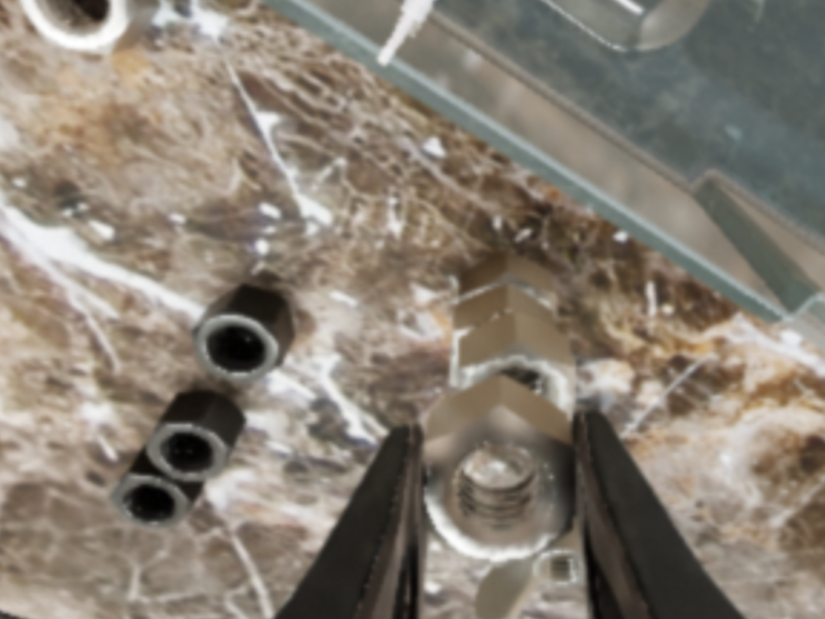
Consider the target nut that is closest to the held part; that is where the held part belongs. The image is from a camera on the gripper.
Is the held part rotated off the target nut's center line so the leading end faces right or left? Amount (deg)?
0°

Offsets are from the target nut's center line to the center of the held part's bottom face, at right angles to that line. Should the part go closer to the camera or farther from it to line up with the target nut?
Farther

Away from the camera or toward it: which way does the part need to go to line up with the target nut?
away

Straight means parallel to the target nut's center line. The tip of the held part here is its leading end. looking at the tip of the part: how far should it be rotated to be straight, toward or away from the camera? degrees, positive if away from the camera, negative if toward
-15°

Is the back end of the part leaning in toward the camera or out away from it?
toward
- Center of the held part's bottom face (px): [497, 444]
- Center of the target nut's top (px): [516, 400]
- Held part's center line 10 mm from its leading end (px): [498, 483]
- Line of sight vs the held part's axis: 33°
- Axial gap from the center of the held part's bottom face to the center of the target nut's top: 14 mm
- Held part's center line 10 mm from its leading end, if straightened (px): [499, 496]
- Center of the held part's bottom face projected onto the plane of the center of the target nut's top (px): [494, 384]
